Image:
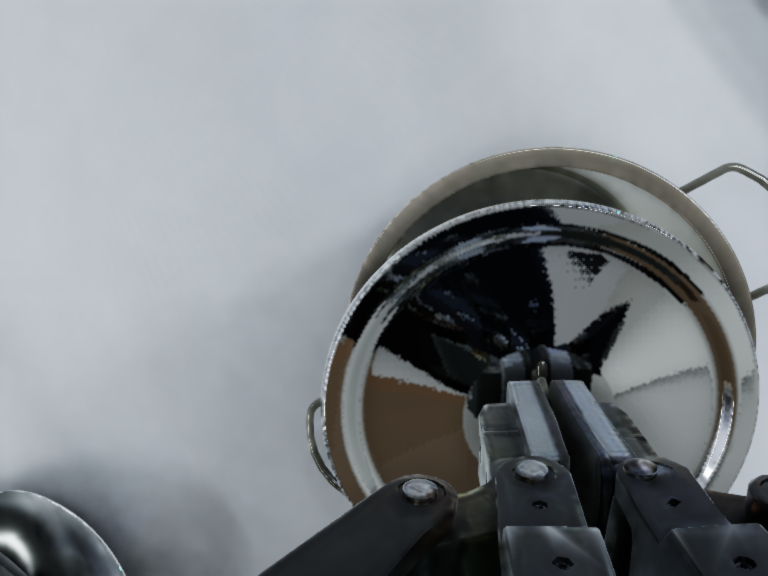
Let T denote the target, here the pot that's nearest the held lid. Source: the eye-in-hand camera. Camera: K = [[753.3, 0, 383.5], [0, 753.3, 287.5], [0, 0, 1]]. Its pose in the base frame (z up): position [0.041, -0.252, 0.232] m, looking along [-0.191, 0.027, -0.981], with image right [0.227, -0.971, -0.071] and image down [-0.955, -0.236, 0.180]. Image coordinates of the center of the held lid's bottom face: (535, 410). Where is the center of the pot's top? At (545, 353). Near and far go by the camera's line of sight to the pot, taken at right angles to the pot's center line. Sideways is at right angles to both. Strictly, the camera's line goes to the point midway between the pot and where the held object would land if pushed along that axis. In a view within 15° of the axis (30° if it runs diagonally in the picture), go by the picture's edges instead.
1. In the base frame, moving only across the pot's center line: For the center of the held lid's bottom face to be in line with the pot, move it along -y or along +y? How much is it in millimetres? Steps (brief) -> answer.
Move right ≈ 7.6 mm, along [0.62, -0.79, 0.00]
Move farther from the camera ≈ -9.5 mm, along [-0.79, -0.62, 0.00]
y: 7.6 × -0.79 + -9.5 × -0.62 = -0.1 mm
=> 0.1 mm -y
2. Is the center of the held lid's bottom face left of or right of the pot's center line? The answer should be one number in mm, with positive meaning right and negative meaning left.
-7.6
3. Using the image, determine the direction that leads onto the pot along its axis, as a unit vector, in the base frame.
[0.00, 0.00, -1.00]
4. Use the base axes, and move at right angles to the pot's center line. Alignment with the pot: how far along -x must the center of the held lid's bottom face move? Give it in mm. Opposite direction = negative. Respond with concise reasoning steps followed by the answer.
Move right ≈ 7.6 mm, along [0.62, -0.79, 0.00]
Move farther from the camera ≈ -9.5 mm, along [-0.79, -0.62, 0.00]
x: 7.6 × 0.62 + -9.5 × -0.79 = 12.2 mm
=> -12.2
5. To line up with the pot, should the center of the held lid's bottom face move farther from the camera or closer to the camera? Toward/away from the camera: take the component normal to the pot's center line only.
Closer
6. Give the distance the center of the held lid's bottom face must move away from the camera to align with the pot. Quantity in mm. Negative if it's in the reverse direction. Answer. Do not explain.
-9.5
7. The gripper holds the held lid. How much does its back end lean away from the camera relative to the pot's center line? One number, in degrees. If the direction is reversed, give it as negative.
7
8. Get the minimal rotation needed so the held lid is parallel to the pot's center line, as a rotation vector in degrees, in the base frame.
[-4, 6, 0]
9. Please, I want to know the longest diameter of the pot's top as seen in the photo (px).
416
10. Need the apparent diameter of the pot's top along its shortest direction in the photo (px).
391
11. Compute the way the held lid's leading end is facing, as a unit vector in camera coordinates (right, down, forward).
[0.03, -0.30, 0.95]
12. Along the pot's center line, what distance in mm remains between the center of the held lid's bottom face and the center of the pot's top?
7.4 mm
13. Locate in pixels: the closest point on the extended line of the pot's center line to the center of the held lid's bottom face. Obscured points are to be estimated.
(550, 361)
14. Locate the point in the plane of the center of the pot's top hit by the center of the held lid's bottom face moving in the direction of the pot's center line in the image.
(532, 400)
